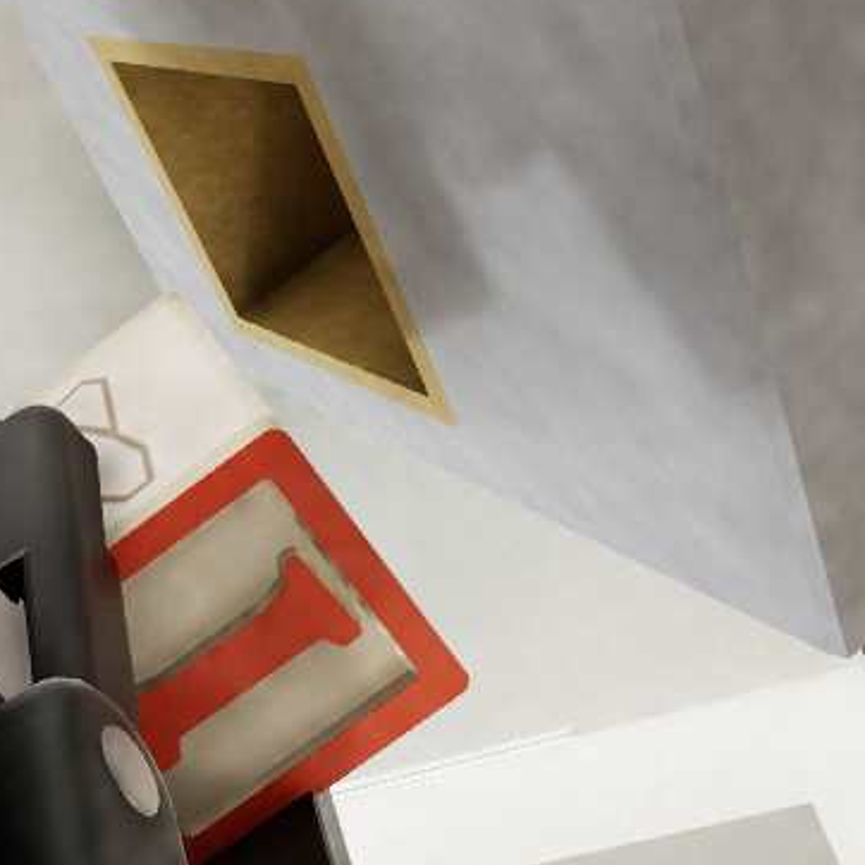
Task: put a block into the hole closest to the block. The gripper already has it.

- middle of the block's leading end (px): [315, 472]
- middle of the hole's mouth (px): [262, 221]
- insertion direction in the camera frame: [0.78, -0.60, 0.18]
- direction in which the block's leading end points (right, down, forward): [0.79, -0.60, -0.11]
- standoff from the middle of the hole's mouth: 13.8 mm
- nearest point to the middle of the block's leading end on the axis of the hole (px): [145, 308]
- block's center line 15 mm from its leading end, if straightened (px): [175, 584]
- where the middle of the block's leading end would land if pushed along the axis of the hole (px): [438, 374]
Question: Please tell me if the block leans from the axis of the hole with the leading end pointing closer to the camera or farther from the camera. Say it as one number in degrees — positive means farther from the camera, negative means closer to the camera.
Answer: -17
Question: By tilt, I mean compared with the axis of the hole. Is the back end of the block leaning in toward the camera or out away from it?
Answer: away
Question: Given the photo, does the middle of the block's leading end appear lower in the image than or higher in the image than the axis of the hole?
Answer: lower
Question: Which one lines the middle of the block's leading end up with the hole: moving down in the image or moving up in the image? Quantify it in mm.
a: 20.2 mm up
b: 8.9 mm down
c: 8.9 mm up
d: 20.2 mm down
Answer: a
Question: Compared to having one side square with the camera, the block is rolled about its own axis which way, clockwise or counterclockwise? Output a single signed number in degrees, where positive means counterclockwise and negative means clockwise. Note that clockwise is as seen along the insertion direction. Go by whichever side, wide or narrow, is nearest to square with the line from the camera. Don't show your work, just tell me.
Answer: -32
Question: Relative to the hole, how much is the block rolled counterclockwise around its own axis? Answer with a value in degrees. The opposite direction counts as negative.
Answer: 4
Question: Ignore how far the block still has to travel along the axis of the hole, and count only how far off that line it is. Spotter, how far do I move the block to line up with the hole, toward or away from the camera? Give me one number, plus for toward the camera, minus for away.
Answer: -10.1 mm
